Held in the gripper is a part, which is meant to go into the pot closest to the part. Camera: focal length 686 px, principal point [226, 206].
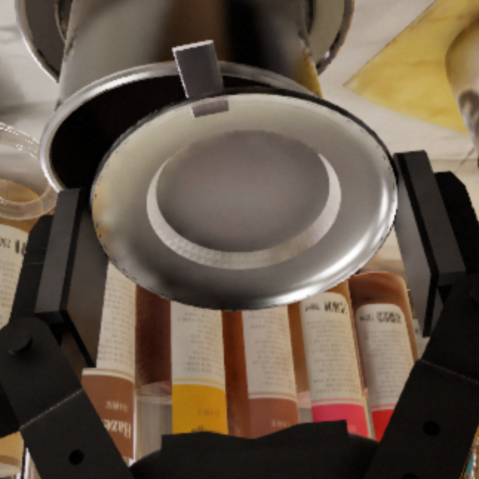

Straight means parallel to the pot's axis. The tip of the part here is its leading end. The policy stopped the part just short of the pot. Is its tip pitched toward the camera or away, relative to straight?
Its tip is pitched away from the camera.
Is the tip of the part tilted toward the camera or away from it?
away
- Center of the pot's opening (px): [192, 167]
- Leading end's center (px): [242, 189]
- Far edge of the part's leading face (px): [243, 249]
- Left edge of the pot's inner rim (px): [52, 175]
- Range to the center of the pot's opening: 17.3 cm
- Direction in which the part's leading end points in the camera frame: [-0.03, -0.70, 0.71]
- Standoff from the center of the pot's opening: 0.0080 m
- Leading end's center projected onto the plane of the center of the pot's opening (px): [240, 162]
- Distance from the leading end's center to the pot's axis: 0.0120 m
